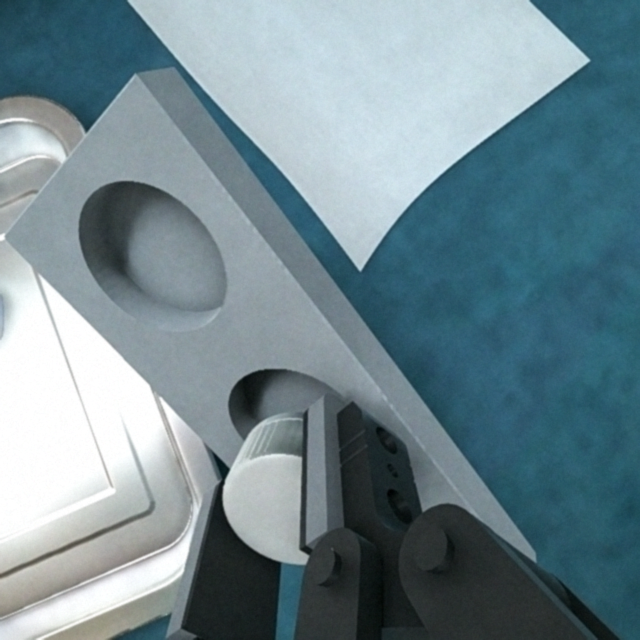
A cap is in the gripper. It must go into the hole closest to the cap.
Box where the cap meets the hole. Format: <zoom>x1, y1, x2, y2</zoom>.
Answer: <zoom>120, 320, 440, 640</zoom>
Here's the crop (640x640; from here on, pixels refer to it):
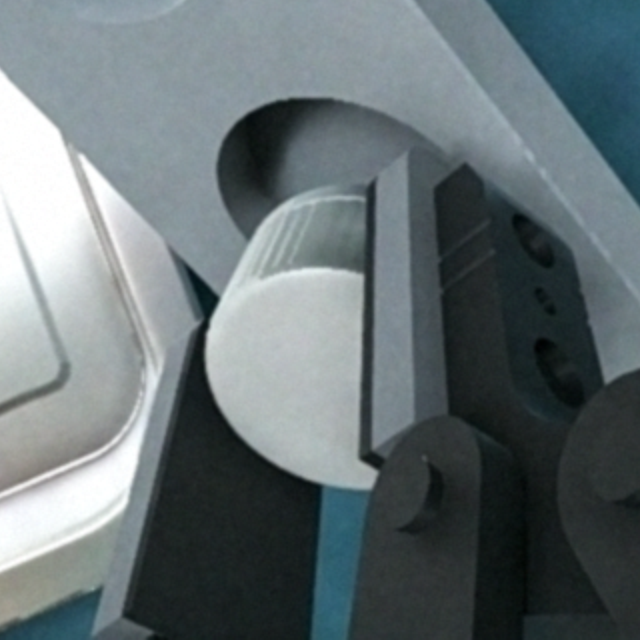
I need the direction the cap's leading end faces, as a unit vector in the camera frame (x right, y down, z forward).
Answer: [0.17, -0.34, 0.93]
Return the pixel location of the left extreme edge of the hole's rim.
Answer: (218, 153)
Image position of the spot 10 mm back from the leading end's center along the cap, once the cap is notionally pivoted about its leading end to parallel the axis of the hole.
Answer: (340, 359)
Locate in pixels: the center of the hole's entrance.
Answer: (347, 210)
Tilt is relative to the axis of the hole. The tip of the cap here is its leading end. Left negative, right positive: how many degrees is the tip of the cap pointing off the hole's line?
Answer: -2°
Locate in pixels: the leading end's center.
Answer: (366, 293)
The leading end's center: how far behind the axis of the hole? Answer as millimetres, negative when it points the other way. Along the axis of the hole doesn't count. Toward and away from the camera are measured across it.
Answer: 2.7
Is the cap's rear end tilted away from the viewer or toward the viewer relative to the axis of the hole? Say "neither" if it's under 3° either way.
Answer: toward
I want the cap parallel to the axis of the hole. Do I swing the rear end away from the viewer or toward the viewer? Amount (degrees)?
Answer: 15° away
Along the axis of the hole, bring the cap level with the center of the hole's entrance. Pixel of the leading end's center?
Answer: (386, 242)
